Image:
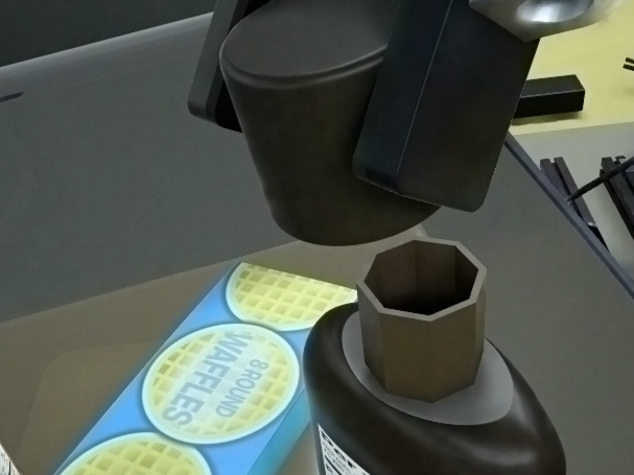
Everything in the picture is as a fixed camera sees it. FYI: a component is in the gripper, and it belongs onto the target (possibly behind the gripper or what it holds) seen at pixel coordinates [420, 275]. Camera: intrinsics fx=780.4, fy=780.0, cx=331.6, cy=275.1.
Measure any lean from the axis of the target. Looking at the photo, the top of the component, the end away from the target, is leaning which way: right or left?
left
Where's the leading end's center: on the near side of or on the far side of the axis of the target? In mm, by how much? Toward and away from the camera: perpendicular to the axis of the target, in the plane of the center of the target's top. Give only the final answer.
13.6 mm to the near side
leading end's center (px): (364, 181)
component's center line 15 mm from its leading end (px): (341, 98)
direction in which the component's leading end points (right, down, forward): [0.25, 0.71, 0.66]
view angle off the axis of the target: 48.2°
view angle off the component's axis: 54.9°
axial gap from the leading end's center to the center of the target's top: 32.4 mm
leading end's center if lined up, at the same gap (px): (415, 131)
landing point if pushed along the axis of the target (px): (378, 328)
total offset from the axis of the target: 16.1 mm
